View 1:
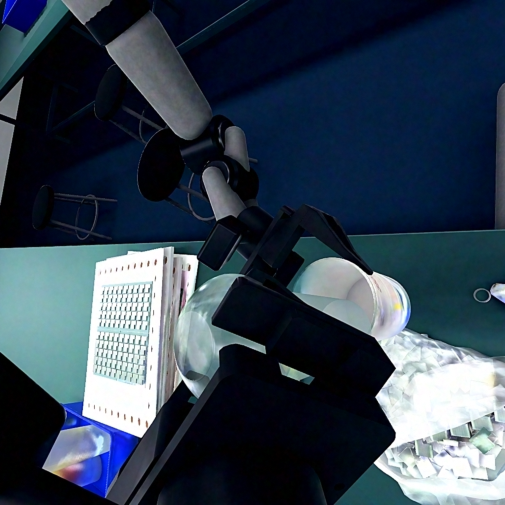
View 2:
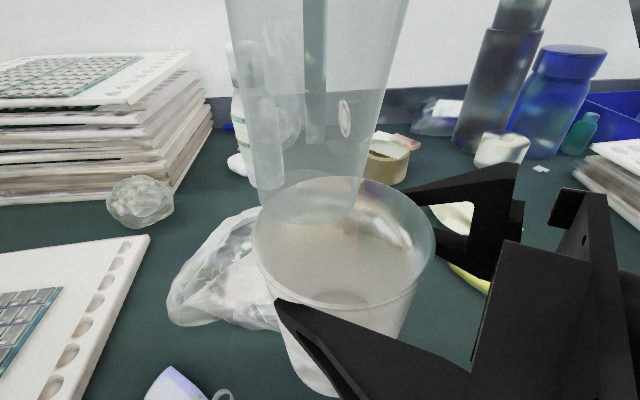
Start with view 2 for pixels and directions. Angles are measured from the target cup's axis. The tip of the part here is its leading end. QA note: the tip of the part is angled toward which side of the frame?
Left
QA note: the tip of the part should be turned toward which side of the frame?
Right
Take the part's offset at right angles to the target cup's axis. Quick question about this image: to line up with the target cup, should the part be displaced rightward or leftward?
It should be displaced rightward.
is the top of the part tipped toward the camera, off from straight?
no
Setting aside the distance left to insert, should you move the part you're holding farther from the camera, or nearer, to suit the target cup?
Nearer
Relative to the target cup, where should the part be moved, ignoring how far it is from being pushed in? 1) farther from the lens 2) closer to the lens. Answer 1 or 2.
2
